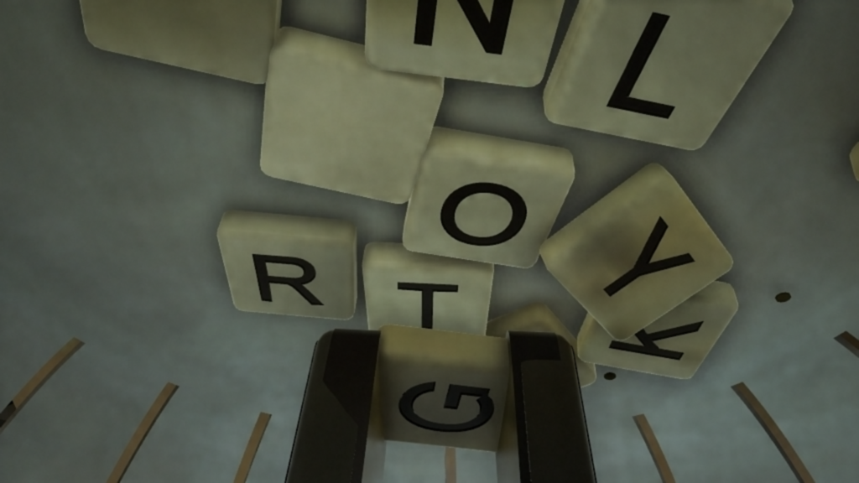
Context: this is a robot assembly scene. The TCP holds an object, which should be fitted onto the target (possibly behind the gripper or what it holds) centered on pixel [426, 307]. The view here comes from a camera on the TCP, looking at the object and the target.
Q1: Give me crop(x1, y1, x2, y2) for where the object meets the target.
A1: crop(250, 93, 640, 483)
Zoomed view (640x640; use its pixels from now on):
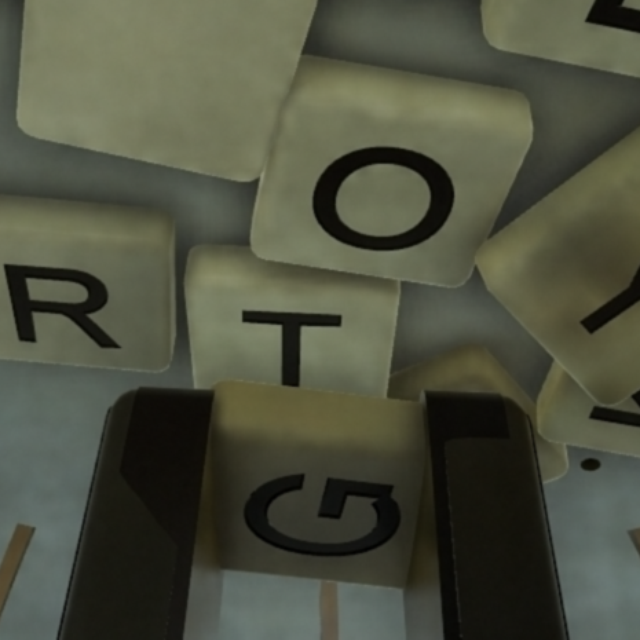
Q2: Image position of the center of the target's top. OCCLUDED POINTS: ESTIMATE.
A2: (290, 351)
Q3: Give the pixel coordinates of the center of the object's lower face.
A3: (320, 465)
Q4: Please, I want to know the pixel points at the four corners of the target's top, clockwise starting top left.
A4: (180, 279), (403, 289), (385, 414), (193, 404)
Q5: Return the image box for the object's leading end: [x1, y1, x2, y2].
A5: [191, 372, 470, 544]
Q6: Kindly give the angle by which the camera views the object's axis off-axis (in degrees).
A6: 54
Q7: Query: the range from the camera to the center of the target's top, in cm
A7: 9.7 cm
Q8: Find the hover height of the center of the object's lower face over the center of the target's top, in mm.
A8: 15.3
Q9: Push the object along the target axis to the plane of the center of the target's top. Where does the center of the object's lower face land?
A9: (326, 311)
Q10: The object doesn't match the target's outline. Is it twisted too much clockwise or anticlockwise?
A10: clockwise
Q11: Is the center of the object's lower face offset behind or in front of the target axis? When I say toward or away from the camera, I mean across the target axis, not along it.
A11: In front
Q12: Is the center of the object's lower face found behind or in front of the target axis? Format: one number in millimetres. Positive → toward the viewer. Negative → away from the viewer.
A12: 6.1
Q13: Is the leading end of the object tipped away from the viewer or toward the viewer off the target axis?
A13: Away
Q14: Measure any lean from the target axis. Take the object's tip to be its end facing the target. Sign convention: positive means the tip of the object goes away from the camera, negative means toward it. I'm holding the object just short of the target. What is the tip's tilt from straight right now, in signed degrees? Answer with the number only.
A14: 5
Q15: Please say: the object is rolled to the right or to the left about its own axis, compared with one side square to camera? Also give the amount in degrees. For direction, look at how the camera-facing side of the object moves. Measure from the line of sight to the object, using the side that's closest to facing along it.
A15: 8° right
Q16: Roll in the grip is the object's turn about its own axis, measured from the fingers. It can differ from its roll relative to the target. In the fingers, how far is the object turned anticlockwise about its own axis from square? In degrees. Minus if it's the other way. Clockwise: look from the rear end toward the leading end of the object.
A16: -7
